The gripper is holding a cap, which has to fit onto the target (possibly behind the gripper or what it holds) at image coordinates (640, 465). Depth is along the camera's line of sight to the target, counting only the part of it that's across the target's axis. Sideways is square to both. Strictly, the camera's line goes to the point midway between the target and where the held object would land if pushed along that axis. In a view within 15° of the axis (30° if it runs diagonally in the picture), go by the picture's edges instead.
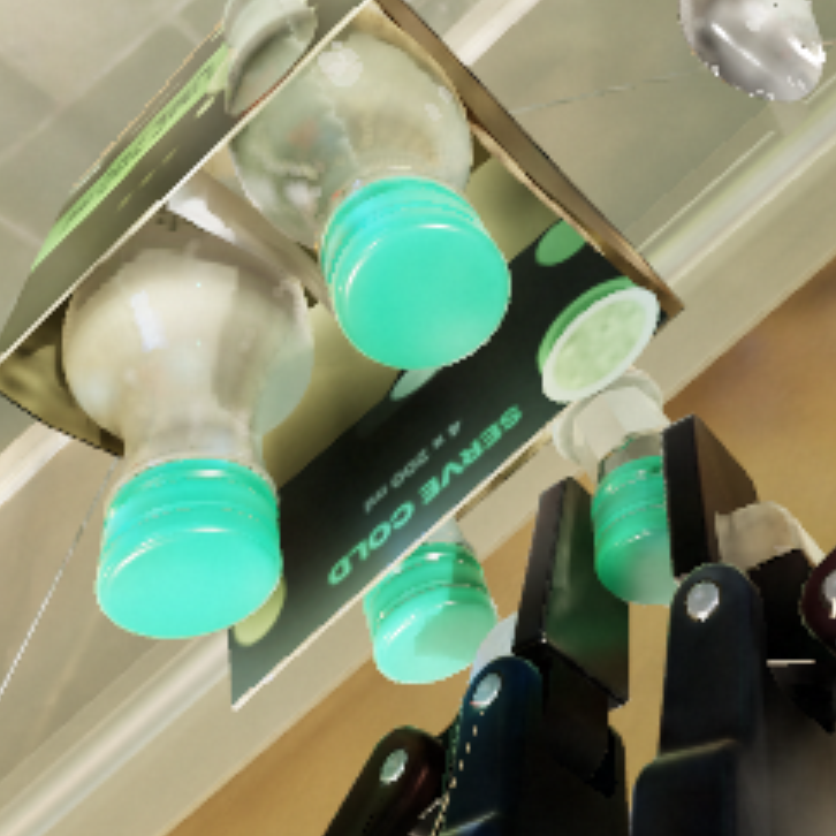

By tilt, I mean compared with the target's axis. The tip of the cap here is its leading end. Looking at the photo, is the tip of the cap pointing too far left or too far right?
It's pointing too far right.
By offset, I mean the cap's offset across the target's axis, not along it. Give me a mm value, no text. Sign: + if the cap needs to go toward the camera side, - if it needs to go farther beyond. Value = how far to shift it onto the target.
2.4
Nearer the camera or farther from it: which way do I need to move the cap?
Nearer the camera.
